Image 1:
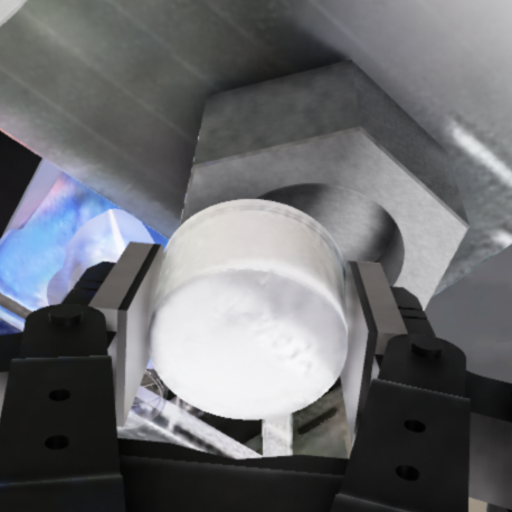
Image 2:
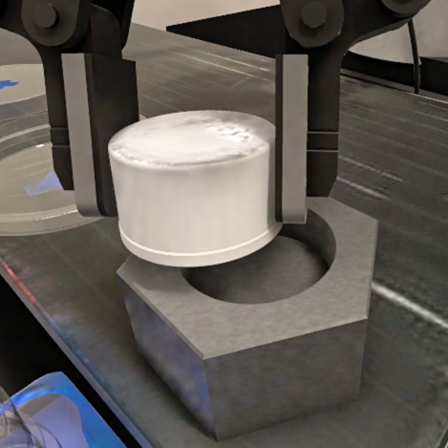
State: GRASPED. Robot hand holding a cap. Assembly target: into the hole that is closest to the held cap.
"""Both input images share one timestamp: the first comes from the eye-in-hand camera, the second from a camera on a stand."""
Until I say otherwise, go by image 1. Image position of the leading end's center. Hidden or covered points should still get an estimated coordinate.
(252, 278)

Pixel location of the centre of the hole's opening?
(311, 258)

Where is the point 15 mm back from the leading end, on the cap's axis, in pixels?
(249, 322)

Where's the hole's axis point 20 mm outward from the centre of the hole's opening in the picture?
(313, 322)

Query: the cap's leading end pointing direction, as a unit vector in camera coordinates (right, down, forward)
[0.04, -0.53, 0.85]

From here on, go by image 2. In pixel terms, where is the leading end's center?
(205, 218)

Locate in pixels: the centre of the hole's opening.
(257, 243)

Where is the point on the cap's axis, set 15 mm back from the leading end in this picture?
(199, 165)

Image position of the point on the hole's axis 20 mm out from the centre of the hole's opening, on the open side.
(253, 178)

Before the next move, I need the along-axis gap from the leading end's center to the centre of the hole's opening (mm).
7.7

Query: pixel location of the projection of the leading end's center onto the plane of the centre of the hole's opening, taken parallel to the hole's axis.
(208, 242)

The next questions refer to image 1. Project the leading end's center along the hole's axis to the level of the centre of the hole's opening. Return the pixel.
(254, 255)

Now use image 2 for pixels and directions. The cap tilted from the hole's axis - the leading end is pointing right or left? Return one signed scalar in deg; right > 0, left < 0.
-1

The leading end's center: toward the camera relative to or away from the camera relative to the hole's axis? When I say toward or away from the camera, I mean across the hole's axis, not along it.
away

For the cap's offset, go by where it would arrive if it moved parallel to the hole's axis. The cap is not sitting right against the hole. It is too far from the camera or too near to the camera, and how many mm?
Too far from the camera, by 2.8 mm.

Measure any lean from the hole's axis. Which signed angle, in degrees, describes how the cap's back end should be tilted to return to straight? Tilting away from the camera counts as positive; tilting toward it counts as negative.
-6°

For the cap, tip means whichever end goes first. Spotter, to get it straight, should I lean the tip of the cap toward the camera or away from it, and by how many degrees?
Away from the camera, 6°

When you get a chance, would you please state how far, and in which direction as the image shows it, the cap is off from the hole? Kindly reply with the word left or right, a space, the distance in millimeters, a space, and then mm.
left 12.8 mm
